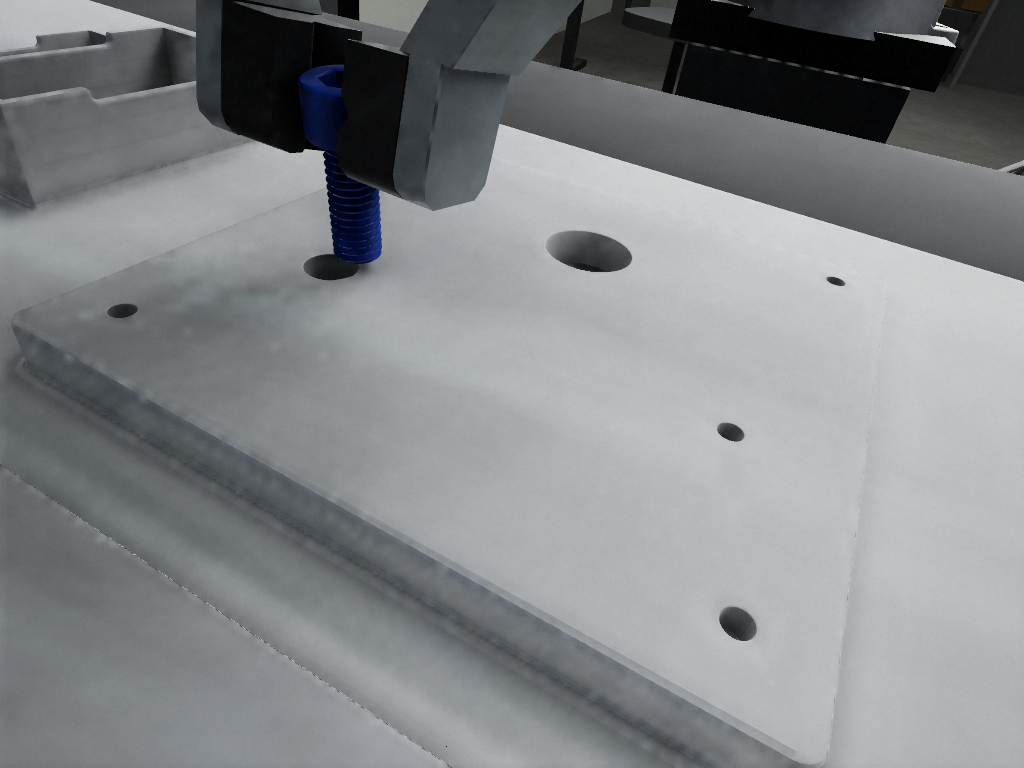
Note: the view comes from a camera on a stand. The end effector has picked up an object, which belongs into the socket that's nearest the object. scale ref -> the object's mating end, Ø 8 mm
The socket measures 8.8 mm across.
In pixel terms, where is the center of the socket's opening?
(331, 266)

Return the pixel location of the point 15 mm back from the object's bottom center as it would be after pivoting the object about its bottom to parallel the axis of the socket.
(356, 165)

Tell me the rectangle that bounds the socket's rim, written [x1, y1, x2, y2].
[303, 253, 358, 279]

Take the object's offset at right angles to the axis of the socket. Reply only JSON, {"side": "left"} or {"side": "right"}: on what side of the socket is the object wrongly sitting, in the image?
{"side": "right"}

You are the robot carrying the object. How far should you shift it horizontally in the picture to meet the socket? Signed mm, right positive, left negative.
-4.6 mm

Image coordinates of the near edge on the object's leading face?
(359, 265)

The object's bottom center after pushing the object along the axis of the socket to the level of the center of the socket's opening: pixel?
(358, 263)

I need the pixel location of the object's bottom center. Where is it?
(358, 251)

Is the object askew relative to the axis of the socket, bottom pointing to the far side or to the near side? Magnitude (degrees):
5 degrees to the far side

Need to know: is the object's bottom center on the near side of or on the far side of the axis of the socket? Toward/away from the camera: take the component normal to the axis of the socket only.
Far side

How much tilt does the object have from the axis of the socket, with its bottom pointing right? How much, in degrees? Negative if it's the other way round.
3

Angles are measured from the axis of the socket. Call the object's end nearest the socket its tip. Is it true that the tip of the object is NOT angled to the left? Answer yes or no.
yes

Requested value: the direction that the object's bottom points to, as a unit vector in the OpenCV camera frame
[-0.10, 0.72, 0.69]

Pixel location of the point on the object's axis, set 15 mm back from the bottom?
(351, 168)

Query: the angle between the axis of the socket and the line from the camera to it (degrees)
61

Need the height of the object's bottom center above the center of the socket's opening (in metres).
0.0023
